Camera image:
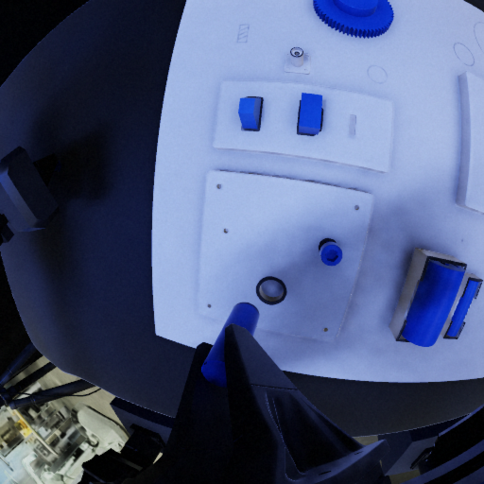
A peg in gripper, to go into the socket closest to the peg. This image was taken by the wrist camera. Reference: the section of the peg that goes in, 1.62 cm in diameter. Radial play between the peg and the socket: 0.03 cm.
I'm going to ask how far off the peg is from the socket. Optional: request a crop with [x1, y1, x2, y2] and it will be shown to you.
[180, 240, 320, 380]
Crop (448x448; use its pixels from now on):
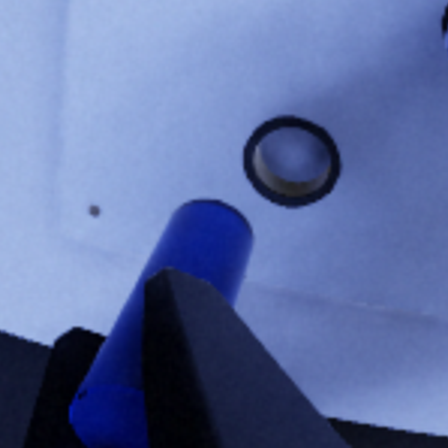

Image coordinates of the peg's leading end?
x=210, y=235

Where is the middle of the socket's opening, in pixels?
x=291, y=163

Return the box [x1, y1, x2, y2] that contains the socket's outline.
[254, 127, 330, 198]

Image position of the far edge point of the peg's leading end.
x=198, y=268

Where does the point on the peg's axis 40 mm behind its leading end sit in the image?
x=147, y=383

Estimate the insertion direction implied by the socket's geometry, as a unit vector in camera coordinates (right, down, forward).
[0.24, -0.23, 0.94]

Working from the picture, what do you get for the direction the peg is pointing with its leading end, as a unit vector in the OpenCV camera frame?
[0.23, -0.25, 0.94]

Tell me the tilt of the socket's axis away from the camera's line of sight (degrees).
26 degrees

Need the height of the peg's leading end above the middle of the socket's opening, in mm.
34.3 mm

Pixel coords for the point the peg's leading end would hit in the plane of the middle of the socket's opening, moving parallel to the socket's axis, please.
x=246, y=157

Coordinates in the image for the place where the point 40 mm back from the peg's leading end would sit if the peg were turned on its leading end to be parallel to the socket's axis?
x=143, y=378

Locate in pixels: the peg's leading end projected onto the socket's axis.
x=266, y=244

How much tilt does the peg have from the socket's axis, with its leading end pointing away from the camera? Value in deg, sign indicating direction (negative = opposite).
-1

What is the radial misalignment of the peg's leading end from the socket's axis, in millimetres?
10.3 mm

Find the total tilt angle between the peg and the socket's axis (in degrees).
1 degree
